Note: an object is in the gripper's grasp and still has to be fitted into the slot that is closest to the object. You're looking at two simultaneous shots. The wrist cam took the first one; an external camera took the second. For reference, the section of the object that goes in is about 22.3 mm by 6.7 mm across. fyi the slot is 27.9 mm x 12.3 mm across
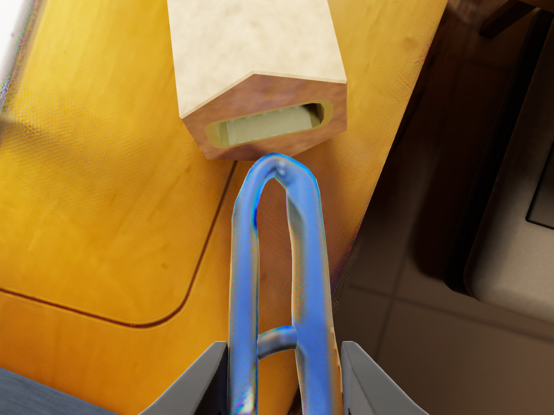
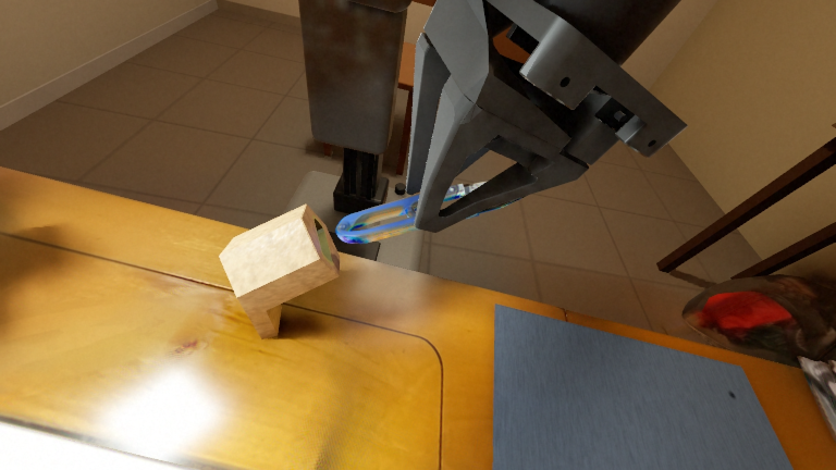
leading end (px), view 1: (275, 155)
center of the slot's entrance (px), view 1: (269, 125)
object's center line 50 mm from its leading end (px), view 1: (280, 368)
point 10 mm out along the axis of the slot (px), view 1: (276, 160)
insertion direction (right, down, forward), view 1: [-0.16, -0.92, 0.35]
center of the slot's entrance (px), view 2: (323, 239)
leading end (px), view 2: (336, 233)
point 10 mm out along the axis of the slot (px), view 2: (339, 232)
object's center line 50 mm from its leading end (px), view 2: (421, 210)
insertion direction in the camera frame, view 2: [-0.91, 0.42, -0.02]
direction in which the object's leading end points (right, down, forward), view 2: [-0.97, 0.26, -0.01]
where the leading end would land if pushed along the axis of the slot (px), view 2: (323, 239)
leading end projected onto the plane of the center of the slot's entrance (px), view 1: (270, 125)

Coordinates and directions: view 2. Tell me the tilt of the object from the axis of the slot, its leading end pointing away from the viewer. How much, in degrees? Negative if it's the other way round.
1.5

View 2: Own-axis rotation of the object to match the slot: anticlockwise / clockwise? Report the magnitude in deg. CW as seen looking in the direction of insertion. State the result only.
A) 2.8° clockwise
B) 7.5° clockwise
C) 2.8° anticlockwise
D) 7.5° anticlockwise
D

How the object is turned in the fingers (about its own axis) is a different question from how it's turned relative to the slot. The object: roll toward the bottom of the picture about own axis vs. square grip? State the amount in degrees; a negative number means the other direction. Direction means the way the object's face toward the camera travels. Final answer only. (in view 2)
-1.4

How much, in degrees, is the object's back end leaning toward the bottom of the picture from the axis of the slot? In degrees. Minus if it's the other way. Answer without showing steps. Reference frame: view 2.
10.0

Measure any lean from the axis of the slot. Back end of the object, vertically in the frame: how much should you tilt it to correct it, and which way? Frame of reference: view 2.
10.0°, up
